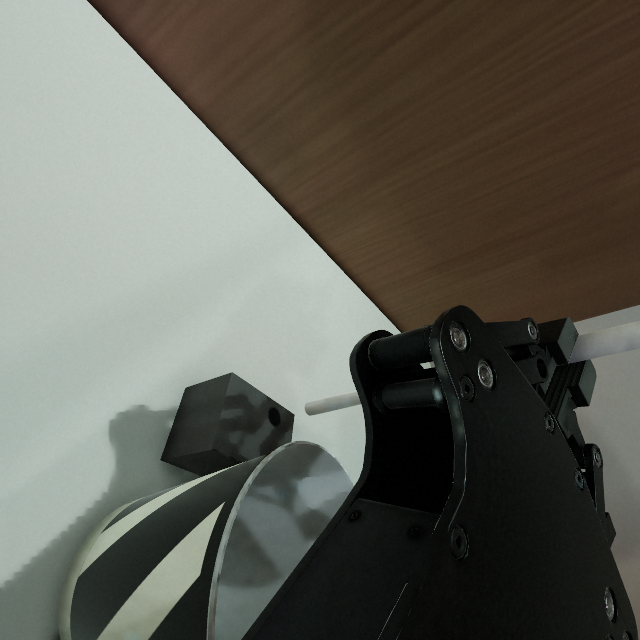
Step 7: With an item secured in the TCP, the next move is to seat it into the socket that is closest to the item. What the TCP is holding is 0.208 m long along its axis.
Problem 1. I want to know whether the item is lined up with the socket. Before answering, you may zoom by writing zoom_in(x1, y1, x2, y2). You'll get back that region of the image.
zoom_in(230, 360, 350, 480)
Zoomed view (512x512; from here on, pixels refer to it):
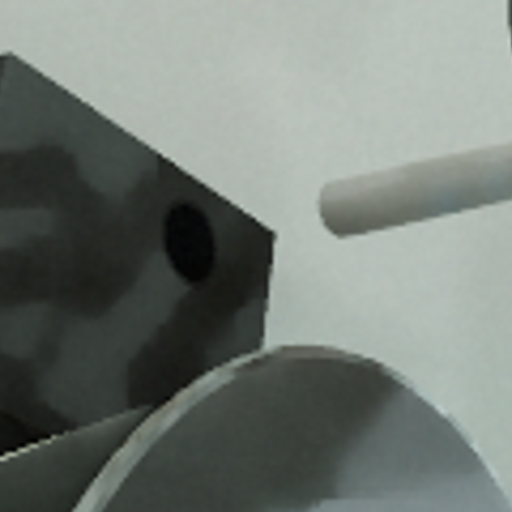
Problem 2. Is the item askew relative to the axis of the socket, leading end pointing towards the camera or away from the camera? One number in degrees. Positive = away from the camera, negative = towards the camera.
15
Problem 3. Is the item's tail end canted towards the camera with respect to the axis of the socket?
Yes
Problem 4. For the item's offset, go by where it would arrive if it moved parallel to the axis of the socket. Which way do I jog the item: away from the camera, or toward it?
toward
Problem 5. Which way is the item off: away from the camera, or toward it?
away
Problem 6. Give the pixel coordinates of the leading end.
(338, 209)
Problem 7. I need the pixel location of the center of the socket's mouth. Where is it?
(189, 243)
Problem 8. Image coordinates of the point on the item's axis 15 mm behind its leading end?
(416, 191)
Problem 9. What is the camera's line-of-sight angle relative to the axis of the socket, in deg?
52
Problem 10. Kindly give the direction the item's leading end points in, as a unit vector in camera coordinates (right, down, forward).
[-0.68, 0.31, 0.66]
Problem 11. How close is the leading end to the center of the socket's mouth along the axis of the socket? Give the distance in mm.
21.4 mm
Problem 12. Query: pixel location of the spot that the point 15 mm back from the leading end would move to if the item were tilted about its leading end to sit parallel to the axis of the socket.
(434, 186)
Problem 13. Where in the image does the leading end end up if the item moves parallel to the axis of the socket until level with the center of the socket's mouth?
(213, 238)
